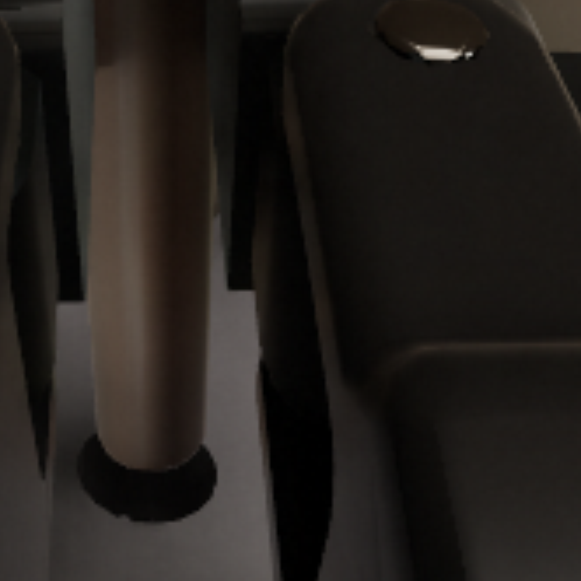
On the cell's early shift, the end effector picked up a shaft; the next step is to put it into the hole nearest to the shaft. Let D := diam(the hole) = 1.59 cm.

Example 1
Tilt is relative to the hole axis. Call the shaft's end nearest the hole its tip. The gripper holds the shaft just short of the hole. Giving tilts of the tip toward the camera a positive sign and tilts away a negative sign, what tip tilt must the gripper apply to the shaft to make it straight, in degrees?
+4°
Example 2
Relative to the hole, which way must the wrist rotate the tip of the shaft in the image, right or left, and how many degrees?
Left, 7 degrees
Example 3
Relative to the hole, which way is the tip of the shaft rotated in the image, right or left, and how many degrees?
Right, 7 degrees
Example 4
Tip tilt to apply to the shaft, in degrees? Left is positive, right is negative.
+7°
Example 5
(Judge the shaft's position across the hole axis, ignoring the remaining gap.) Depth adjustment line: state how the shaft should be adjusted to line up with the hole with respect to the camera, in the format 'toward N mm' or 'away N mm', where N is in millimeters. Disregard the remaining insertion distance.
toward 1.6 mm
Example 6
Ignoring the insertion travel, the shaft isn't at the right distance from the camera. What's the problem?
It's too far from the camera.
